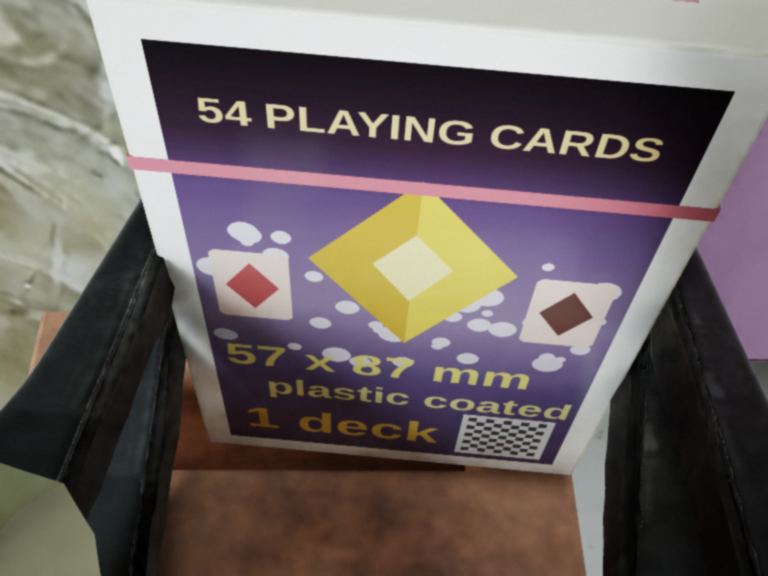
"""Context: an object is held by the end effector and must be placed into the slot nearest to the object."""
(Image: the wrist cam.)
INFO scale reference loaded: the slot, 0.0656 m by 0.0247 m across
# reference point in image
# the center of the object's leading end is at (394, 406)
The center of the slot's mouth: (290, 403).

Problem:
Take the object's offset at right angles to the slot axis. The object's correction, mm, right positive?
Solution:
-17.7 mm
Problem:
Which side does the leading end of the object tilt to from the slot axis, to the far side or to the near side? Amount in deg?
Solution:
1 degree to the far side
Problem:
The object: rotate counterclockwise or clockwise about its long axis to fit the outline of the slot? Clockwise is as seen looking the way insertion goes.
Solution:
Counterclockwise
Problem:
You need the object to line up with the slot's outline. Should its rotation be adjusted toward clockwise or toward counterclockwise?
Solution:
It should be adjusted toward counterclockwise.
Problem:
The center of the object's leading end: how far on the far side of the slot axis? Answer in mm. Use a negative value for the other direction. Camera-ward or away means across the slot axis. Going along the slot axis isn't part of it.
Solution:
-0.9
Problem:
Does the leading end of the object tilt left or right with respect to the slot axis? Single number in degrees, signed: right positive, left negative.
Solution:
0
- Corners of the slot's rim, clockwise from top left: (107, 339), (475, 343), (486, 471), (84, 469)
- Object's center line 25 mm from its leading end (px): (402, 331)
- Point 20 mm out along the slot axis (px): (286, 341)
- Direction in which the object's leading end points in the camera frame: [-0.04, 0.55, 0.83]
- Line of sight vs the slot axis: 28 degrees
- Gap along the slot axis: 1.1 mm
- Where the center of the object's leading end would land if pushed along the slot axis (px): (393, 409)
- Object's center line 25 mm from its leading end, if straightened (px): (403, 327)
